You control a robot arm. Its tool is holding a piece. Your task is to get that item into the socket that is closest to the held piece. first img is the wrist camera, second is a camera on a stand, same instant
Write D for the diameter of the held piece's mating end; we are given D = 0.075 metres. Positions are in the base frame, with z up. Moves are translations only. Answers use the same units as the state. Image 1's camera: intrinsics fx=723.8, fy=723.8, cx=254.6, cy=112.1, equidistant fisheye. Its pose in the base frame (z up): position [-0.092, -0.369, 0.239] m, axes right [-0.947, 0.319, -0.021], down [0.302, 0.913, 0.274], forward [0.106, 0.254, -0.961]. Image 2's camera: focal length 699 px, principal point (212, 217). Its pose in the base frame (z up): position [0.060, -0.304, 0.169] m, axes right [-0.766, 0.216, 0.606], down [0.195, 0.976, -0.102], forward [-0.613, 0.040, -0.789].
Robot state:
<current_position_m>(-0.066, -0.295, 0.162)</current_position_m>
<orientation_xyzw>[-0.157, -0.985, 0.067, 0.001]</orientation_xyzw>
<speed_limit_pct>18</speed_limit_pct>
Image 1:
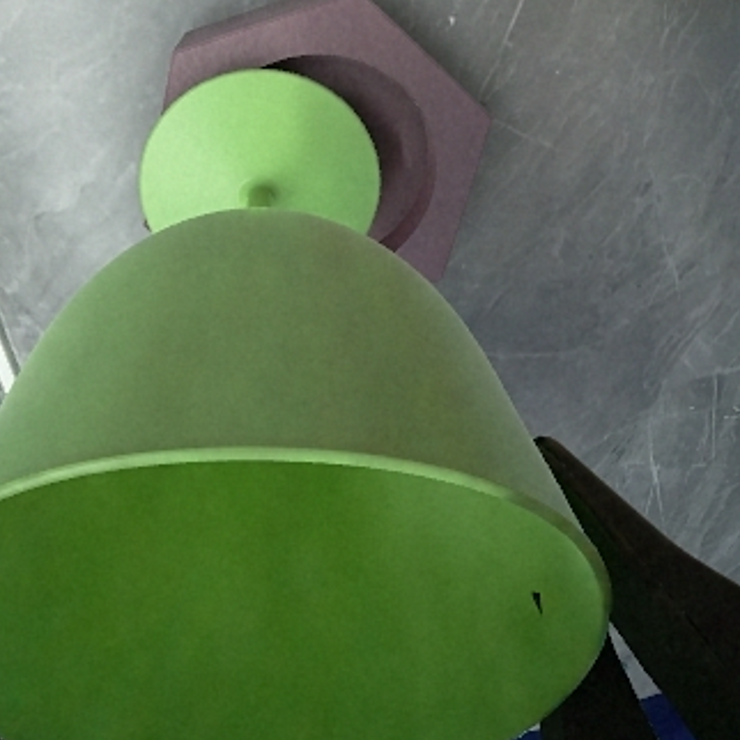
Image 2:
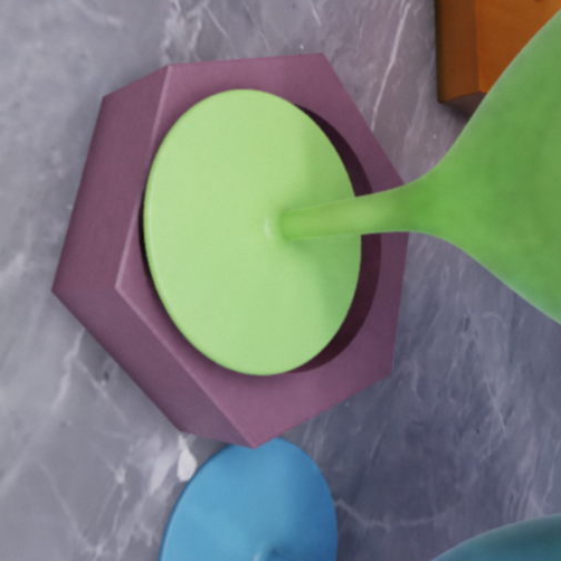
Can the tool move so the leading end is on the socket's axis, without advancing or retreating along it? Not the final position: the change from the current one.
(-0.018, 0.004, 0.000)
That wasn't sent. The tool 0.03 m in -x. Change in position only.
(-0.030, 0.000, 0.000)
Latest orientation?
[-0.157, -0.985, 0.067, 0.001]
